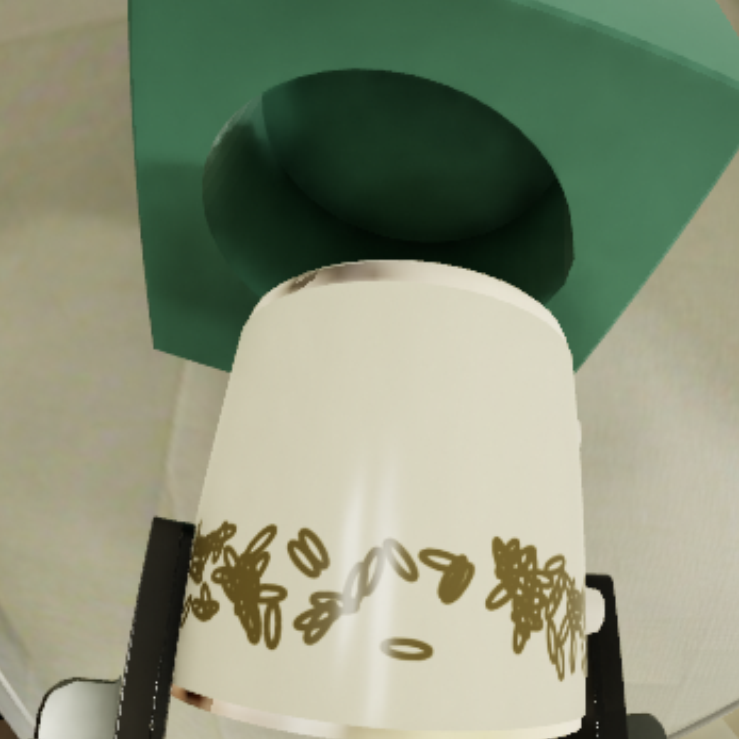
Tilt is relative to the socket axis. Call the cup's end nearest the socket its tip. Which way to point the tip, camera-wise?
Away from the camera.
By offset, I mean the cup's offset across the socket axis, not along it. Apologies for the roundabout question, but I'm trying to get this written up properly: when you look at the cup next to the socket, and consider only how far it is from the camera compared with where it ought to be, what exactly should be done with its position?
Move it closer to the camera
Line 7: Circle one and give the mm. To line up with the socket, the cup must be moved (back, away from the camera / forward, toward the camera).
Forward, toward the camera, 19 mm
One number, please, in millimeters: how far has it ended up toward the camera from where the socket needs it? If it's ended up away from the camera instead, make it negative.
-19 mm
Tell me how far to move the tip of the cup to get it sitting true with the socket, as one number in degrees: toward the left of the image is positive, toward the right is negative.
-7.0°
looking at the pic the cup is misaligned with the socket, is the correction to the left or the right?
to the left
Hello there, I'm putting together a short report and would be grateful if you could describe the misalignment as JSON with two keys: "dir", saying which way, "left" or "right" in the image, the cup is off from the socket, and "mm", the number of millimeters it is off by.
{"dir": "right", "mm": 9}
